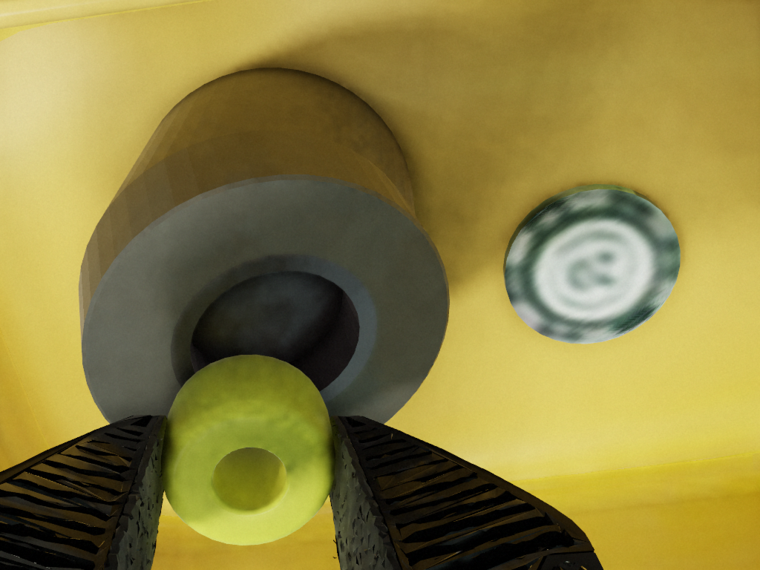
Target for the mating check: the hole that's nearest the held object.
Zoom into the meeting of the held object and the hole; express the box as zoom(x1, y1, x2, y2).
zoom(40, 150, 450, 560)
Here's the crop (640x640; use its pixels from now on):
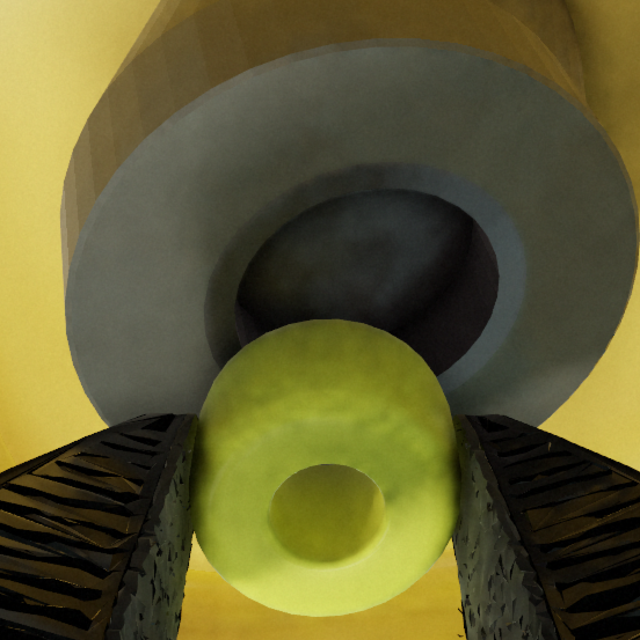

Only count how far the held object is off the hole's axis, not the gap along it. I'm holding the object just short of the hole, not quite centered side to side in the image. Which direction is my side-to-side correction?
Rightward.

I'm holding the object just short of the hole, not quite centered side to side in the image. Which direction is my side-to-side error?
Leftward.

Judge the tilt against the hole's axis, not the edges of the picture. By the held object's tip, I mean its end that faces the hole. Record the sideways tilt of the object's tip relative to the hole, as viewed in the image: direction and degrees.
Right, 7°

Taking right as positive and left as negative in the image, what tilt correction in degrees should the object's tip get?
-7°

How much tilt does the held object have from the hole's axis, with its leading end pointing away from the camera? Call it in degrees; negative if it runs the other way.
14

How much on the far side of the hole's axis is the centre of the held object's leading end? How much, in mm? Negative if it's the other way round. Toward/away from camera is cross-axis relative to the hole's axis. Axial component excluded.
9.9

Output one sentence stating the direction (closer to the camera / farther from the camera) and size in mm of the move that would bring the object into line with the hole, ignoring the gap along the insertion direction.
Move it 9.9 mm closer to the camera.

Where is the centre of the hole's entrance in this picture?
[370, 301]

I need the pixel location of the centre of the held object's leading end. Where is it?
[325, 418]

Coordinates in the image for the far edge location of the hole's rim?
[397, 395]

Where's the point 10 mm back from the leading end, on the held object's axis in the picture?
[326, 466]

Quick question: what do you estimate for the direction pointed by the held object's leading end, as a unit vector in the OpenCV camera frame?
[-0.14, -0.37, 0.92]

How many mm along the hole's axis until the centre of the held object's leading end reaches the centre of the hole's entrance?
5.6 mm

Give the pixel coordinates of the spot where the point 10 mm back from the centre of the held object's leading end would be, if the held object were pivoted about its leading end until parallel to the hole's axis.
[342, 480]

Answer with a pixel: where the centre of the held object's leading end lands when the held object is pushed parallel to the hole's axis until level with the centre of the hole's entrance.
[317, 386]
